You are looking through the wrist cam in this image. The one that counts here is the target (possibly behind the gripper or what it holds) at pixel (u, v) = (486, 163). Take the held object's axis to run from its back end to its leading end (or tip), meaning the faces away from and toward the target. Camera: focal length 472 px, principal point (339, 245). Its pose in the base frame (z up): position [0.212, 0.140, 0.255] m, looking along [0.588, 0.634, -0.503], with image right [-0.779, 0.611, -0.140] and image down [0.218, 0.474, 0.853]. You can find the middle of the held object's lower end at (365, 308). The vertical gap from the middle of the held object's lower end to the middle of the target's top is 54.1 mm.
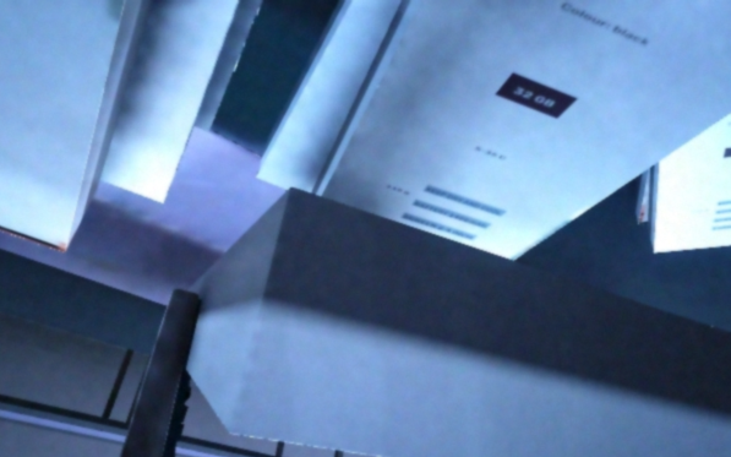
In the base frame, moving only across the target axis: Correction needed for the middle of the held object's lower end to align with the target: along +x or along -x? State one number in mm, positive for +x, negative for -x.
-28.5
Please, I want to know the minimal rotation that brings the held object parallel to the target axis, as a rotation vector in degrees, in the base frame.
[10, -13, 0]
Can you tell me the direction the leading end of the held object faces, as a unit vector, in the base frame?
[-0.23, -0.17, -0.96]
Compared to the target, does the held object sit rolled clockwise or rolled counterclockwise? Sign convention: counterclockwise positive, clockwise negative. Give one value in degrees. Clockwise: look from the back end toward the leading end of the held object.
-7
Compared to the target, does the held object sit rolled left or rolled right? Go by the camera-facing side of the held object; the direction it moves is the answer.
right
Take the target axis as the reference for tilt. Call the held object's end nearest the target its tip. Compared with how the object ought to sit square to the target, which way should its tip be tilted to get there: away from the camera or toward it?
Away from the camera
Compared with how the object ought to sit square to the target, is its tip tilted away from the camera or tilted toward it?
Toward it
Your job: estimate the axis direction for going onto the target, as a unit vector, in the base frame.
[0.00, 0.00, -1.00]
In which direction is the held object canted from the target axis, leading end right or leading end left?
right
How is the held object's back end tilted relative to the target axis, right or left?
left
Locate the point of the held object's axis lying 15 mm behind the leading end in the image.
(355, 362)
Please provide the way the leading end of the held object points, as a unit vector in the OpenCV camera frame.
[0.21, -0.95, 0.24]
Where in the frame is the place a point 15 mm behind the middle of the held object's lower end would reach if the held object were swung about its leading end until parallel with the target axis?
(359, 360)
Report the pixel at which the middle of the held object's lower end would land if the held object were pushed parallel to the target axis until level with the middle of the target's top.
(383, 160)
